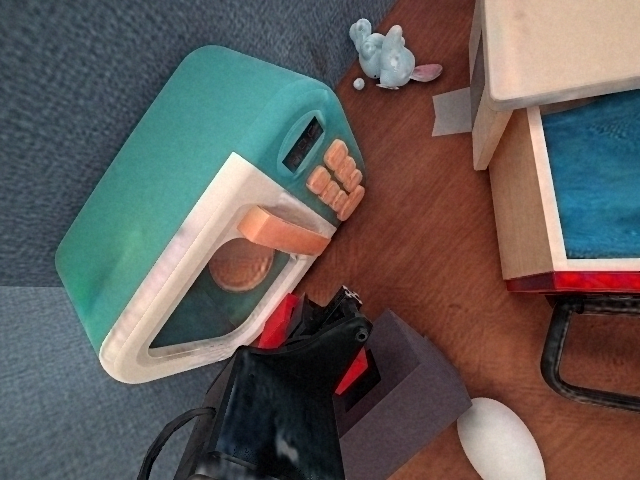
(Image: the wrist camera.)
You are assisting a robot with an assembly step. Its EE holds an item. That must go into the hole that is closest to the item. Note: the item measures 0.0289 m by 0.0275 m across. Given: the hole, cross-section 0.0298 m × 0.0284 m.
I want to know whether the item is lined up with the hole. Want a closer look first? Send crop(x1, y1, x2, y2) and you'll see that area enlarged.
crop(260, 280, 420, 440)
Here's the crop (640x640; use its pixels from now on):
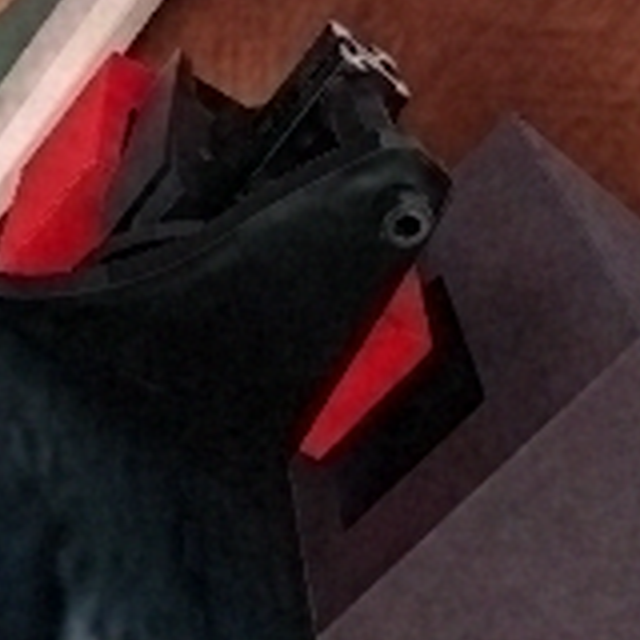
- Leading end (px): (364, 333)
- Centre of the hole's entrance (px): (395, 393)
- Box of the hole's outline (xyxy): [321, 272, 486, 534]
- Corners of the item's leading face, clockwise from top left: (406, 216), (436, 348), (319, 463), (306, 321)
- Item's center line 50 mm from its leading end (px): (106, 193)
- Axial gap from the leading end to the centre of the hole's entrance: 5.7 mm
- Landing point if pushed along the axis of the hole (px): (390, 352)
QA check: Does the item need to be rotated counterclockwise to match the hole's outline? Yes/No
Yes
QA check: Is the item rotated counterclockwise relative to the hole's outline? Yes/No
No
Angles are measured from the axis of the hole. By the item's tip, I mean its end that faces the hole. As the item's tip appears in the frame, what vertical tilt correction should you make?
Tip tilted down
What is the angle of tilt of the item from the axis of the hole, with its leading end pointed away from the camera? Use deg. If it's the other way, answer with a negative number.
0
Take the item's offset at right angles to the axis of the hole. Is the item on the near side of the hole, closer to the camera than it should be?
No
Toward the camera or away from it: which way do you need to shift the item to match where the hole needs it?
Toward
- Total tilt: 8°
